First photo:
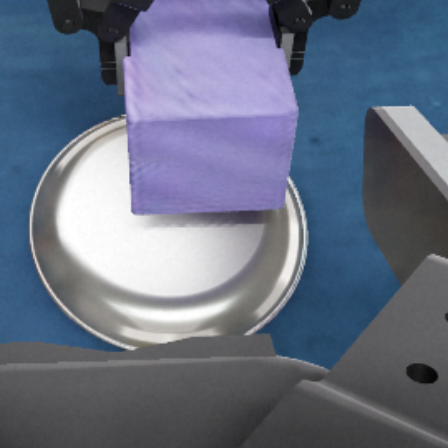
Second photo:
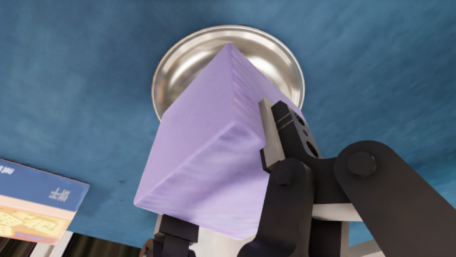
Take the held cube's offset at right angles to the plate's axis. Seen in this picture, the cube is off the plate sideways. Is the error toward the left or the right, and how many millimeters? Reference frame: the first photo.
Toward the right, 14.3 mm

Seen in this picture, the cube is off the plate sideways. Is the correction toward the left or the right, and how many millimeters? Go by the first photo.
Toward the left, 14.3 mm

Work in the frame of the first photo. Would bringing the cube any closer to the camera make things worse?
No

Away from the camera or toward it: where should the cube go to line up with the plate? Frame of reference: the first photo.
Toward it

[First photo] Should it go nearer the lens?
Yes
